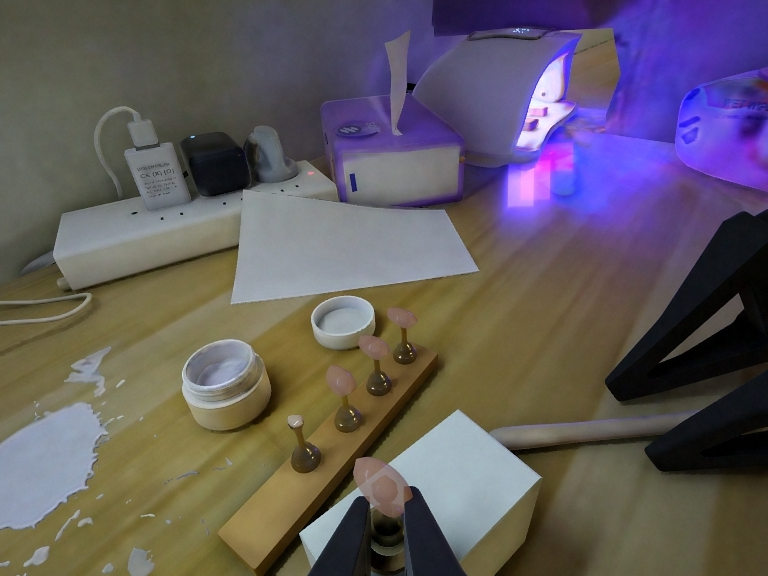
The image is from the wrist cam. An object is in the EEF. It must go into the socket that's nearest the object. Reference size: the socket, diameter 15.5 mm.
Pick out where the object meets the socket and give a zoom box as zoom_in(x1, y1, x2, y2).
zoom_in(330, 366, 540, 576)
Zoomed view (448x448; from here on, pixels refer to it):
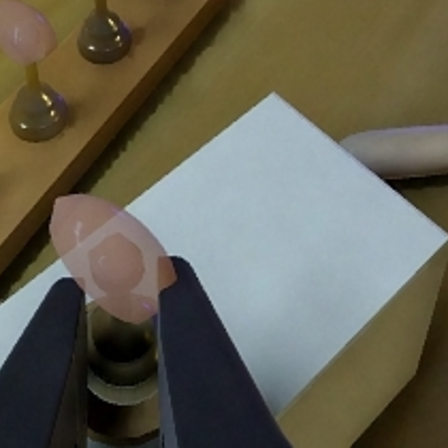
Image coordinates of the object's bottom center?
[124, 351]
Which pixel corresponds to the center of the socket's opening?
[123, 364]
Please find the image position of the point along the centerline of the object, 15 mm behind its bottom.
[119, 296]
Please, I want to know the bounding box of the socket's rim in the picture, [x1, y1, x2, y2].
[58, 300, 188, 437]
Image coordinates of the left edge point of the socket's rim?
[57, 373]
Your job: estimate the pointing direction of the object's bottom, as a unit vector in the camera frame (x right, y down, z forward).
[0.04, 0.76, 0.65]
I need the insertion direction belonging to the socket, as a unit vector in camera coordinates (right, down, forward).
[0.06, 0.81, 0.58]
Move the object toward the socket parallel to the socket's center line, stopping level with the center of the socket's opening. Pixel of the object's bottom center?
[126, 367]
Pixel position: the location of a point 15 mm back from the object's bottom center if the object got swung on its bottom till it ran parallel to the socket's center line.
[117, 283]
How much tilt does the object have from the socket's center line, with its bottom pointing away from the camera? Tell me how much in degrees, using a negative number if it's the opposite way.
+5
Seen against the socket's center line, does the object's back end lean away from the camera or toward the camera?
Toward
